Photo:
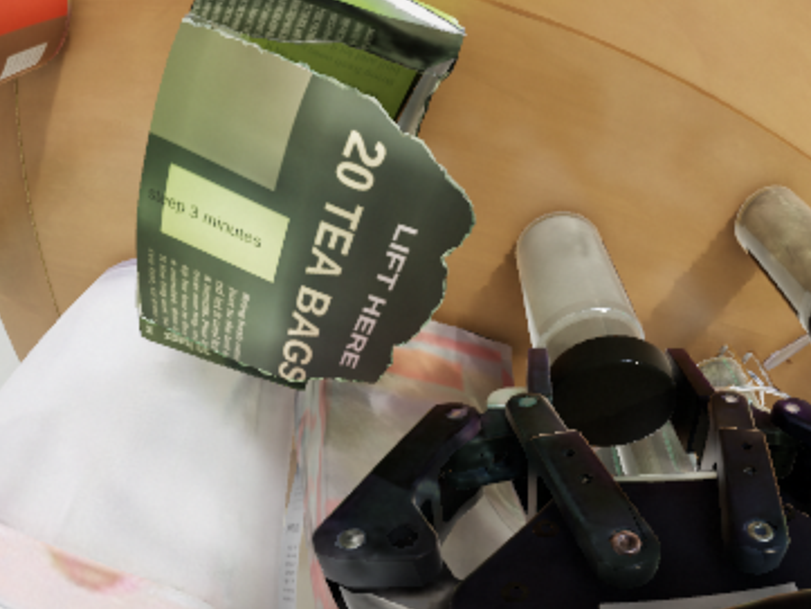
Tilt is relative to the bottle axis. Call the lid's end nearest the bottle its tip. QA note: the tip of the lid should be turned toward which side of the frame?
Left
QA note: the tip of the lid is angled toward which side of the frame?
Right
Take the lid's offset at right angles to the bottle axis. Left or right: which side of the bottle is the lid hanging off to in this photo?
right
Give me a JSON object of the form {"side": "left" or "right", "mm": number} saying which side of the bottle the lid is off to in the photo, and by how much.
{"side": "right", "mm": 3.2}
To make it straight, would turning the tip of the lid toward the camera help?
Yes
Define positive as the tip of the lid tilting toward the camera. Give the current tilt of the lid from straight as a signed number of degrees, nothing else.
-4.2
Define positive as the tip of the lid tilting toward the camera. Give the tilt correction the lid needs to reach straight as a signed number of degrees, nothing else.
4.2
